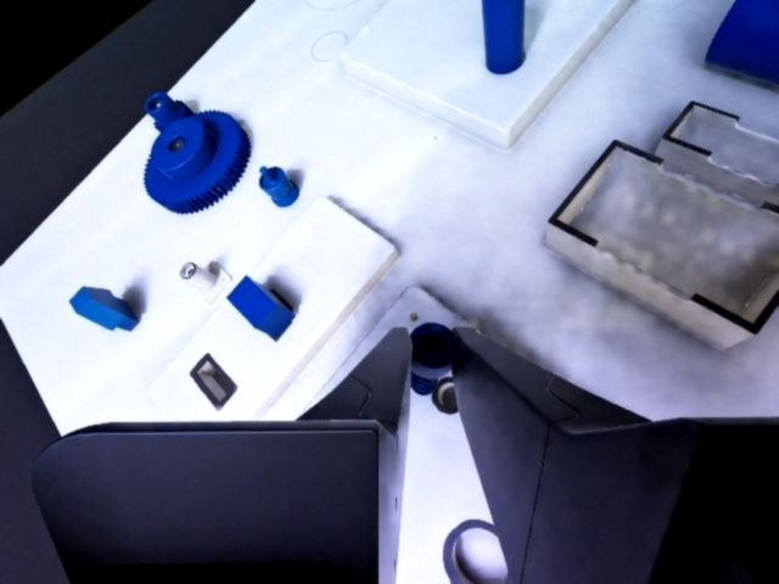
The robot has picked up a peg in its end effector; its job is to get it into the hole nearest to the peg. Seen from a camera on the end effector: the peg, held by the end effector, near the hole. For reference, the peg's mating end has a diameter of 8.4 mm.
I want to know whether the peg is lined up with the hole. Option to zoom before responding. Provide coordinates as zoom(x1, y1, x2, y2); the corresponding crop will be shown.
zoom(370, 280, 520, 430)
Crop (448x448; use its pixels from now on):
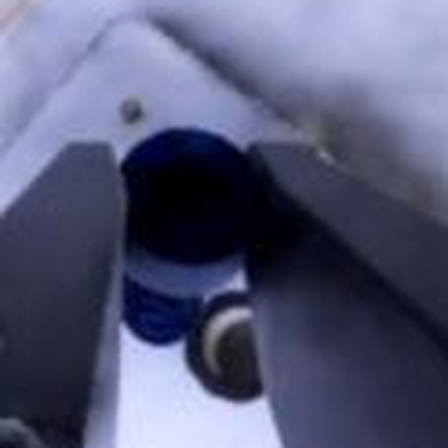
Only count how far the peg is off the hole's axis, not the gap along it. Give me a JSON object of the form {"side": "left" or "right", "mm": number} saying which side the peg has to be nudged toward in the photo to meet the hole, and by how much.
{"side": "right", "mm": 5.6}
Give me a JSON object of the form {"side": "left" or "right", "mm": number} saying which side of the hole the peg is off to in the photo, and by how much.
{"side": "left", "mm": 5.6}
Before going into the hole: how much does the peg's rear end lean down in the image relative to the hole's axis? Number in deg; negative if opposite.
-10
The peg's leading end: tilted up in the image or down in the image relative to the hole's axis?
Down
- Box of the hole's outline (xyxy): [201, 306, 277, 384]
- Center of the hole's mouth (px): (239, 345)
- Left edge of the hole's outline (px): (201, 346)
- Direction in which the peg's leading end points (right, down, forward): [-0.01, 0.51, 0.86]
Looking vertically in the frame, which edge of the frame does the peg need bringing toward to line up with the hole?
The bottom edge
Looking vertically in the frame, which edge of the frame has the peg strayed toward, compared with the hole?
The top edge
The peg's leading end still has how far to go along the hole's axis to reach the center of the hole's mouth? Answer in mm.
Unclear when looking along the axis: about 7 to 23 mm. A look from the side would settle it.
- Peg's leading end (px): (157, 308)
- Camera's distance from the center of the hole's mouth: 14.7 cm
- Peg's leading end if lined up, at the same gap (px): (211, 324)
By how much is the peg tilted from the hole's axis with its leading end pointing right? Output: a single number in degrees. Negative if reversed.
-17
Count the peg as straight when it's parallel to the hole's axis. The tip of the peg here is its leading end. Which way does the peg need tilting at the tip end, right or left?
Right
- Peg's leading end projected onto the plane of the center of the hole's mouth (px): (191, 330)
